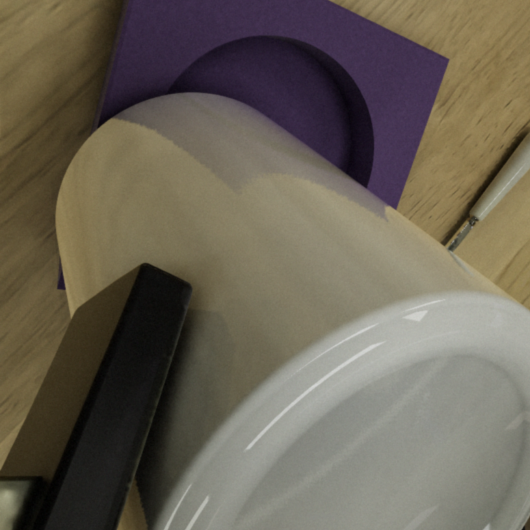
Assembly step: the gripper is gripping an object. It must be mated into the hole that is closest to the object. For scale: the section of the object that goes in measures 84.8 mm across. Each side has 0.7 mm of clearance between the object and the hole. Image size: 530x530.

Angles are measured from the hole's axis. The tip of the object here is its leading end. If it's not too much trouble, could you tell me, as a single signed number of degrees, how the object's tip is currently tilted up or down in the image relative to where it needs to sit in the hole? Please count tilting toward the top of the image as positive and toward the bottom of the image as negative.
+2°
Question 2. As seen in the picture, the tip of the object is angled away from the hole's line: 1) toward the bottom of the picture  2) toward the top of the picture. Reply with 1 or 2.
2
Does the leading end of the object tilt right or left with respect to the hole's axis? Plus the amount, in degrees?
1 deg left
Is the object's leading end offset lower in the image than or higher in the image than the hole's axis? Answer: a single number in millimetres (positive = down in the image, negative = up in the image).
16.2
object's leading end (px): [195, 216]
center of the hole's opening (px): [272, 160]
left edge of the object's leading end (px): [56, 238]
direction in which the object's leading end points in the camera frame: [-0.47, -0.32, 0.82]
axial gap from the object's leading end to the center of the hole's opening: 2.6 mm
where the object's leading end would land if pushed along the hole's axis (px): [194, 214]
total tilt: 2 deg
